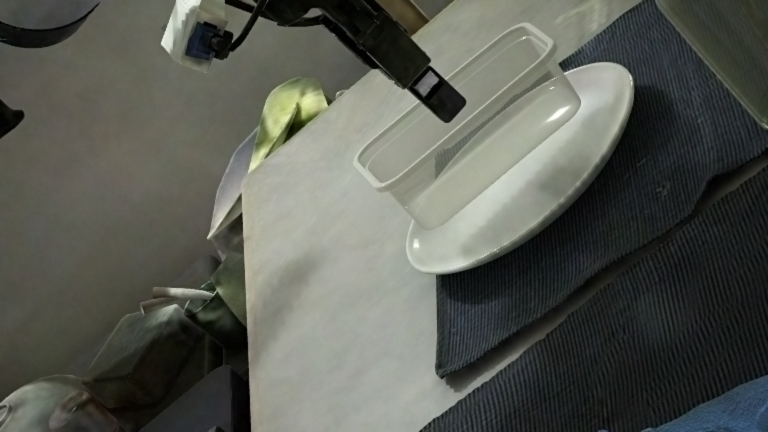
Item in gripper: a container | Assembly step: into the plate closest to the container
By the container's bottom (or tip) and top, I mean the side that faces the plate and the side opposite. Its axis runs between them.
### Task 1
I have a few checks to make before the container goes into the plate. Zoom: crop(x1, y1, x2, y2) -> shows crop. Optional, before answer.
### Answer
crop(350, 0, 760, 410)
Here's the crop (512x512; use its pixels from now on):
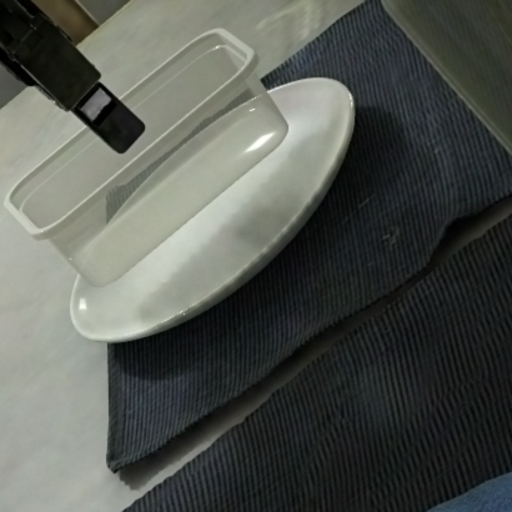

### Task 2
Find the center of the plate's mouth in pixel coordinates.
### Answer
[209, 205]

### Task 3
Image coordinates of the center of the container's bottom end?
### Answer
[181, 196]

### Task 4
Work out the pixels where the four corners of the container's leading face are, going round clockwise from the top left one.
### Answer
[67, 258], [253, 104], [299, 132], [104, 294]

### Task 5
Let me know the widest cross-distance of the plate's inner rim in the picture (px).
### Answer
343 px

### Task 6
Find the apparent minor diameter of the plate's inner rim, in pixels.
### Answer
129 px

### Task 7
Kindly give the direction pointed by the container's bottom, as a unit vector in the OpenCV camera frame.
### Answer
[0.59, 0.73, 0.33]

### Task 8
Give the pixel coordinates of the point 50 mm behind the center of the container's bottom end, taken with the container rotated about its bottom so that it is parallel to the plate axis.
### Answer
[121, 133]

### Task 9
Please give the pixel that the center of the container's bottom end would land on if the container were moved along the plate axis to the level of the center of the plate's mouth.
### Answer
[198, 215]

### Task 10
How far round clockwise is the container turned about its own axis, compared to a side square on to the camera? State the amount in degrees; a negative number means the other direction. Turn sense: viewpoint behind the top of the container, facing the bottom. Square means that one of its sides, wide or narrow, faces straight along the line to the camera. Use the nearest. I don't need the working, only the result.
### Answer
-5

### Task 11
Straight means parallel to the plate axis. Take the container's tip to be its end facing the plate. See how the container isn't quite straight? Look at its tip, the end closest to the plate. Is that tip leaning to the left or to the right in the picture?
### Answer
Left

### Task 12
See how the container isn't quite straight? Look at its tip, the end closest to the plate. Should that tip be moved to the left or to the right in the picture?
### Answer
Right

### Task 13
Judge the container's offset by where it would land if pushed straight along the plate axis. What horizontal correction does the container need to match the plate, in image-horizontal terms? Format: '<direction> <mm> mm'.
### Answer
right 8 mm

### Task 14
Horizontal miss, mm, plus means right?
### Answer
-8 mm

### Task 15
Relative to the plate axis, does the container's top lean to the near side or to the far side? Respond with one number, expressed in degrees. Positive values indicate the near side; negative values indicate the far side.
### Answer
-1

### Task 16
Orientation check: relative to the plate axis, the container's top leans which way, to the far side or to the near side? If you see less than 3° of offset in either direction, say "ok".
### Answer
ok
